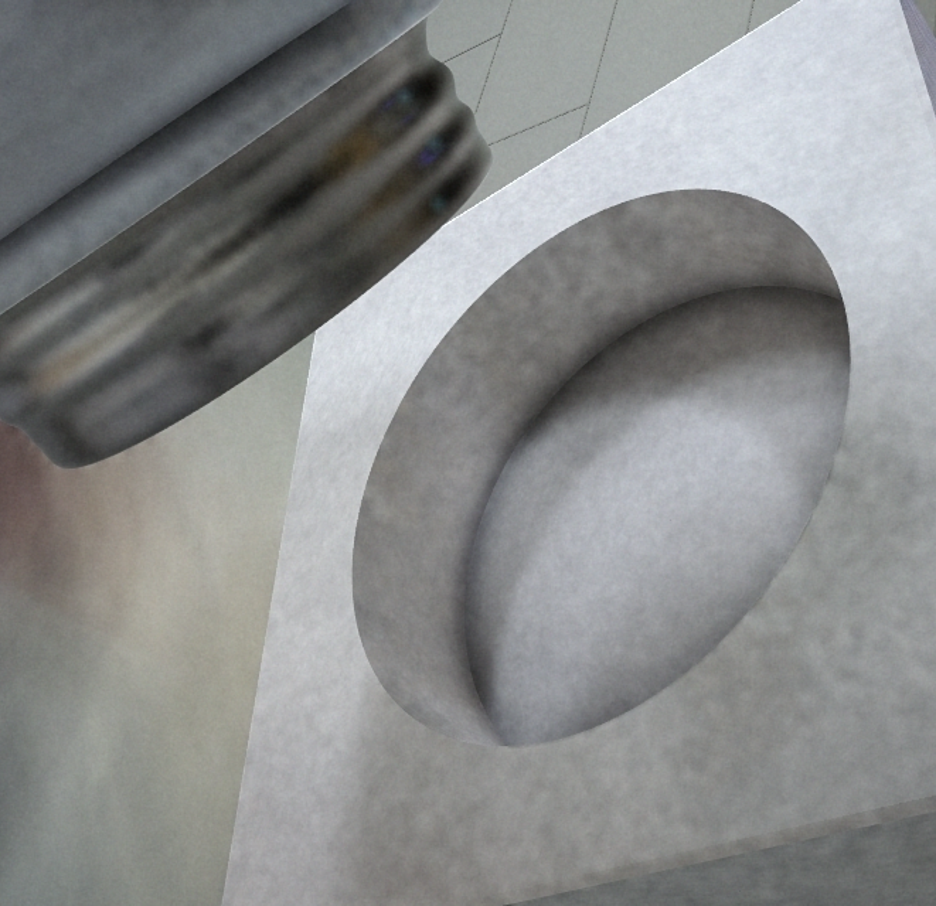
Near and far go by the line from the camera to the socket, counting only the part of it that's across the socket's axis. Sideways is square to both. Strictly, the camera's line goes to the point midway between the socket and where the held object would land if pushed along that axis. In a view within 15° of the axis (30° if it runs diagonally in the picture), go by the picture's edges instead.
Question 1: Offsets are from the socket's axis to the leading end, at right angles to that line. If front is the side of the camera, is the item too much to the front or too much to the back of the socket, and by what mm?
Too much to the back, 8 mm.

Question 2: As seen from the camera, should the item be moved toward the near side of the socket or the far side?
near

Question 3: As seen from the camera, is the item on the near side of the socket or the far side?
far

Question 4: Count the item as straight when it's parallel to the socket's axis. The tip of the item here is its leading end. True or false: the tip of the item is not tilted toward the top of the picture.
True

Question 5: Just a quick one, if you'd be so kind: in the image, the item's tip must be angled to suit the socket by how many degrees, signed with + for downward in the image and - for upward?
-18°

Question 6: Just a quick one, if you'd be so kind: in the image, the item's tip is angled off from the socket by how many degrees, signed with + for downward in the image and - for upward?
+18°

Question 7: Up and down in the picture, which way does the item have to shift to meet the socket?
Up

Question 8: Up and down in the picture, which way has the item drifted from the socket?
Down

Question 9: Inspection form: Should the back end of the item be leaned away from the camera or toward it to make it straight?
The back end should be leaned 16° toward the camera.

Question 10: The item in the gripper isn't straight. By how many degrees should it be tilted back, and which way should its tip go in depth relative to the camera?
16°, tip away from the camera
